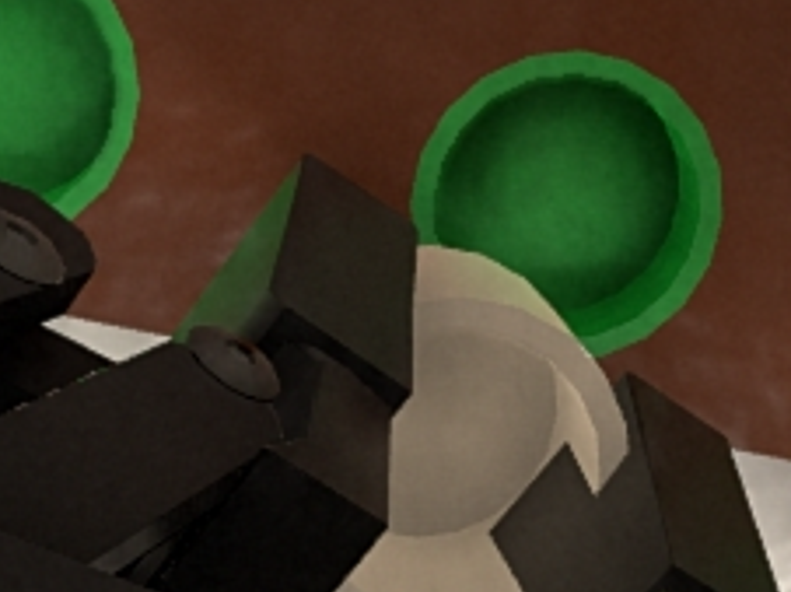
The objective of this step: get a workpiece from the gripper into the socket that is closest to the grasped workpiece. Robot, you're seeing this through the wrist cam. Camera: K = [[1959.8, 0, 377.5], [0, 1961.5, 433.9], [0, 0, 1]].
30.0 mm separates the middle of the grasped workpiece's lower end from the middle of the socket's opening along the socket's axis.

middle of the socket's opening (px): (566, 209)
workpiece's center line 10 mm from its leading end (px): (441, 451)
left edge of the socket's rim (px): (432, 210)
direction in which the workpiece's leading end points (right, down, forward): [-0.10, -0.29, 0.95]
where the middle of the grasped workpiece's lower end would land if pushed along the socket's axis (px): (398, 286)
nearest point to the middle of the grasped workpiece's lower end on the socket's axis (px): (630, 304)
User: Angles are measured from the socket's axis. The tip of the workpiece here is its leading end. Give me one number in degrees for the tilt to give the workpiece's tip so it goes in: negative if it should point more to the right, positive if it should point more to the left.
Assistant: -4°
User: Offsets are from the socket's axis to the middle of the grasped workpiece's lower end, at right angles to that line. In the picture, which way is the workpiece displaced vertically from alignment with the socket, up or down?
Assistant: Down
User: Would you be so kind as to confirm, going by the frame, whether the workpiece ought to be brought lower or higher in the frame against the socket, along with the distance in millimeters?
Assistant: Higher, 5.6 mm
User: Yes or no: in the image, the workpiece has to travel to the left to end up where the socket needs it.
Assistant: No
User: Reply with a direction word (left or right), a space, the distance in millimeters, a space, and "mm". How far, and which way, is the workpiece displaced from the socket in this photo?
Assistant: left 12.1 mm
